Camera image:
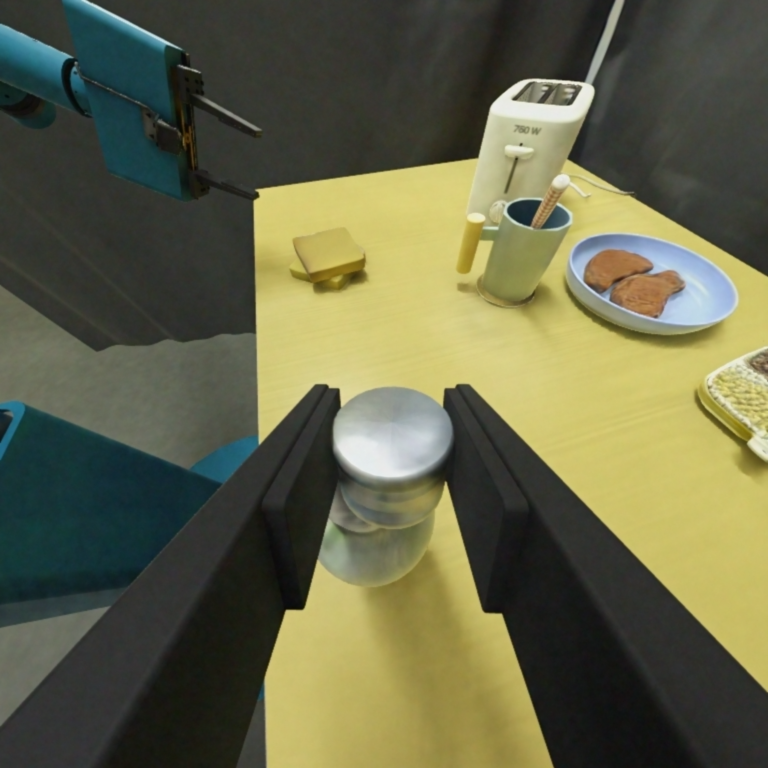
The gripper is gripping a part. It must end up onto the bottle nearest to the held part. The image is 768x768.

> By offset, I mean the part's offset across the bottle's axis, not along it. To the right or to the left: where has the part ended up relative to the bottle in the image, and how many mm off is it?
To the right, 10.7 mm
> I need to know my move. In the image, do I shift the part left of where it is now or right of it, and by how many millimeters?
Left of it, 10.7 mm
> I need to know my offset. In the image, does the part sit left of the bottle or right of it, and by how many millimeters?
Right of it, 10.7 mm
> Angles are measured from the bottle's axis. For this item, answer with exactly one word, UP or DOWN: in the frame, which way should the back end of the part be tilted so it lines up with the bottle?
DOWN
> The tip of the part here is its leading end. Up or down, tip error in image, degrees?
Down 20°
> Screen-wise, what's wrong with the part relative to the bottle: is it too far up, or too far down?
It's too far down on the screen.
